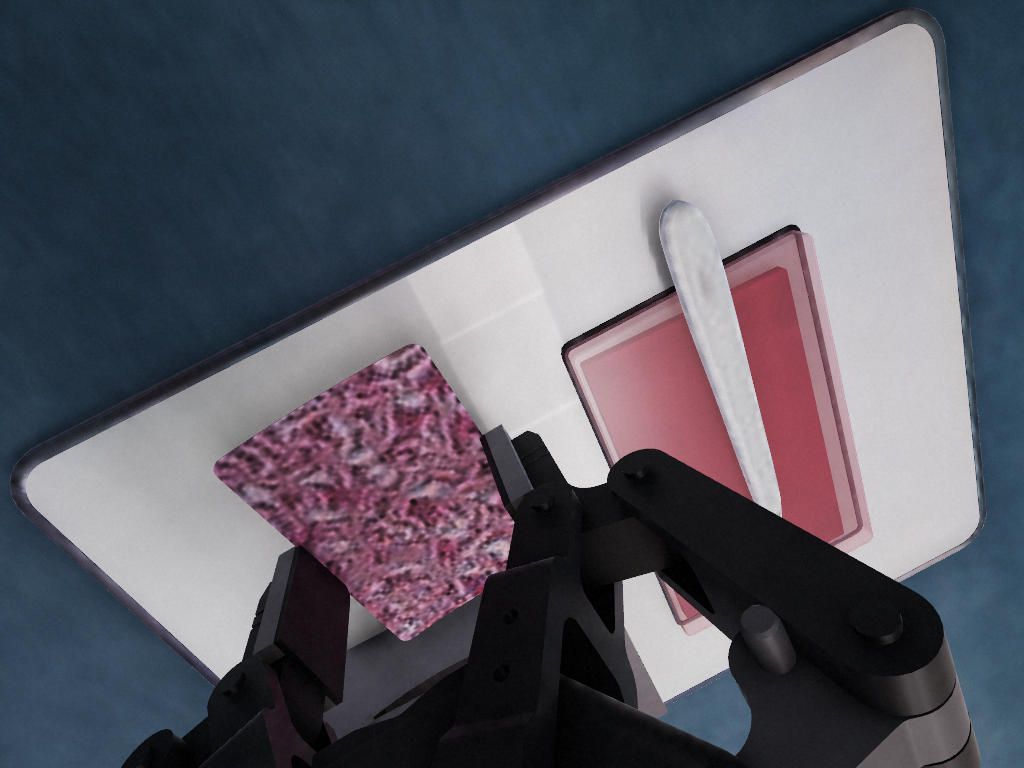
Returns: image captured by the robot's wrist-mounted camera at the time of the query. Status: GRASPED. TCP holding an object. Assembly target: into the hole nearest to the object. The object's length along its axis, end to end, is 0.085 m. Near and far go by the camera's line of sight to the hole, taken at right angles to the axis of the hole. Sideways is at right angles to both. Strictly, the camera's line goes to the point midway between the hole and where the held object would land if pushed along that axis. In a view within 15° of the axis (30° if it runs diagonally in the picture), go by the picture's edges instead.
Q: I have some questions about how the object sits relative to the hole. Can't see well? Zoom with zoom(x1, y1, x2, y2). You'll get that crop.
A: zoom(110, 140, 710, 740)
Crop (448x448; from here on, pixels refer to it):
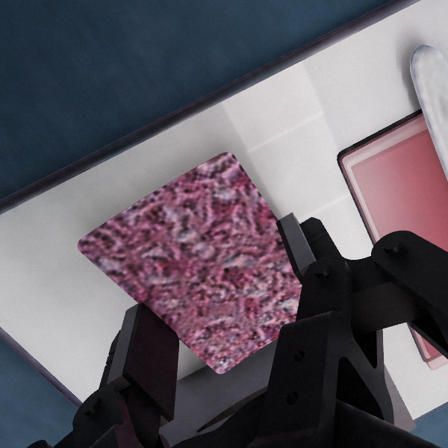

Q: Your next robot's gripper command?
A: Swing the object's tail end 5.5° right and 6.2° away from the camera, pivoting on its leading end. Move the object 18.9 mm left. Then push it straight in.

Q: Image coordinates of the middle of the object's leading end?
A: (278, 340)

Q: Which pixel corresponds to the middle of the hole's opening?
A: (258, 395)

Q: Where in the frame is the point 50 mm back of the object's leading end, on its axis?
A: (212, 265)

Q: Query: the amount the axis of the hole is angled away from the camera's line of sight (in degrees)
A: 44.9°

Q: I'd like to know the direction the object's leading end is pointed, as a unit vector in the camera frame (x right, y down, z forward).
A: [0.43, 0.71, 0.56]

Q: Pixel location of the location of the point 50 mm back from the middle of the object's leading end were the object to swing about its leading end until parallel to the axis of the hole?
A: (218, 250)

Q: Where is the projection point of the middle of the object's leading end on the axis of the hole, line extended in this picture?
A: (240, 372)

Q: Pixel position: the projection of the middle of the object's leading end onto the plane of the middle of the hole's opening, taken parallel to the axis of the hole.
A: (294, 363)
